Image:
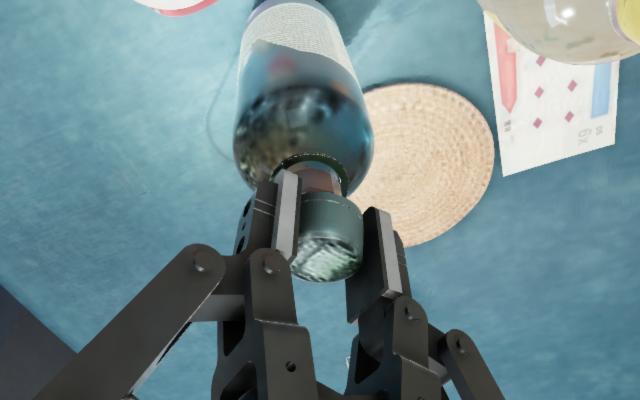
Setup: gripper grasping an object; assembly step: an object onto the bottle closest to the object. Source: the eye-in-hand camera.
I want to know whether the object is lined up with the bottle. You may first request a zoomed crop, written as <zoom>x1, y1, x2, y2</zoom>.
<zoom>260, 150, 390, 280</zoom>
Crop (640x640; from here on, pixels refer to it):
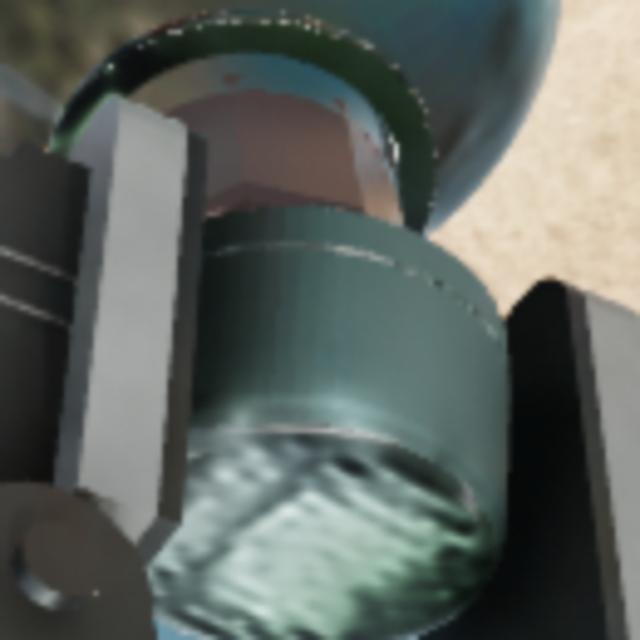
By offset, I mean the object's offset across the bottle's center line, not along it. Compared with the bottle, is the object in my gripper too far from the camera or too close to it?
It's too close to the camera.
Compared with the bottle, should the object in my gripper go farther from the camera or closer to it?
It should go farther from the camera.
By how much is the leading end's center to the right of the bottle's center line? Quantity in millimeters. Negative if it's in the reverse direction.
3.2
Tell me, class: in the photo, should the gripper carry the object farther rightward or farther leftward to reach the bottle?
It should carry it farther leftward.
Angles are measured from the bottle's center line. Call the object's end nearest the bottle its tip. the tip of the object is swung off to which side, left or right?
right
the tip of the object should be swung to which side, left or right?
left
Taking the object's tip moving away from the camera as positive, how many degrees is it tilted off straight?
-12°
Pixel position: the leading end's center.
[305, 338]
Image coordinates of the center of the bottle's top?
[258, 314]
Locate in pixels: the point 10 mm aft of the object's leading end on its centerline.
[296, 449]
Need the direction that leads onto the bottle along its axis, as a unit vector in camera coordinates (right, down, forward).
[-0.08, -0.58, 0.81]
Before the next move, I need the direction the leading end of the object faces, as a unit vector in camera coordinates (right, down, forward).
[0.06, -0.75, 0.66]
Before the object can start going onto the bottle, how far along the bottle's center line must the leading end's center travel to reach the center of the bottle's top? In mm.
7.6 mm
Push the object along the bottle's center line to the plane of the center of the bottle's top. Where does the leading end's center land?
[296, 275]
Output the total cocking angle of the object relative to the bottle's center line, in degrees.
16
